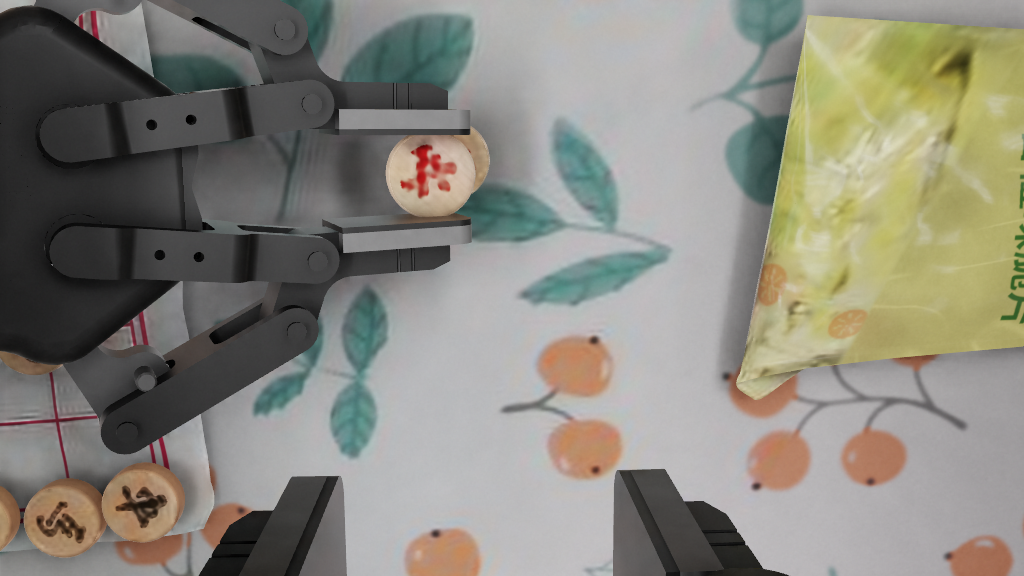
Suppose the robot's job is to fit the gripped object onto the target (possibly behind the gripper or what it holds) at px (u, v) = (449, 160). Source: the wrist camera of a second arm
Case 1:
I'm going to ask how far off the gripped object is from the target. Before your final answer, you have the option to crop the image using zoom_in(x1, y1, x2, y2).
zoom_in(330, 90, 550, 310)
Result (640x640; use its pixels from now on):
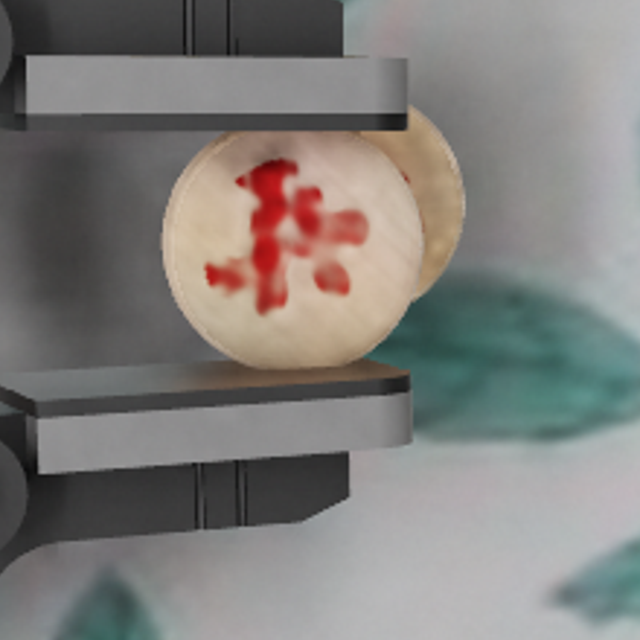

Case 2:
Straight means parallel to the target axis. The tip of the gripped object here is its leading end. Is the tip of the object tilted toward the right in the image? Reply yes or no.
no

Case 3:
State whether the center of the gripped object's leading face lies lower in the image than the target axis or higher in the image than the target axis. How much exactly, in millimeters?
Lower, 2.2 mm

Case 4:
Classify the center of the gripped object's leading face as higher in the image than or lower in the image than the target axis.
Lower

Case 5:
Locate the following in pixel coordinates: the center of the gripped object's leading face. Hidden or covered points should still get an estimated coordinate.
(286,241)

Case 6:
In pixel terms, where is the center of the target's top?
(347,206)

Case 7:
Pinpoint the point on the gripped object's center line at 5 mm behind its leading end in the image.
(292,245)

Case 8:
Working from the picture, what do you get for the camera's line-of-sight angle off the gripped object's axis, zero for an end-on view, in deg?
8°

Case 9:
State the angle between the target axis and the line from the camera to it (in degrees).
3°

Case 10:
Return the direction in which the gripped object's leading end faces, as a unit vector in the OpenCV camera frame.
[-0.19, -0.17, 0.97]

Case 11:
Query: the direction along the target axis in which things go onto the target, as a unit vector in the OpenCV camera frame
[-0.04, -0.17, 0.98]

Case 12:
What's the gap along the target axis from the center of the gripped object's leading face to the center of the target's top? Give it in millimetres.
Hard to tell when looking along the axis: probably 6 to 40 mm. A side view would help.

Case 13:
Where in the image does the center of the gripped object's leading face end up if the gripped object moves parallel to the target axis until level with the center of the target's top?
(295,227)
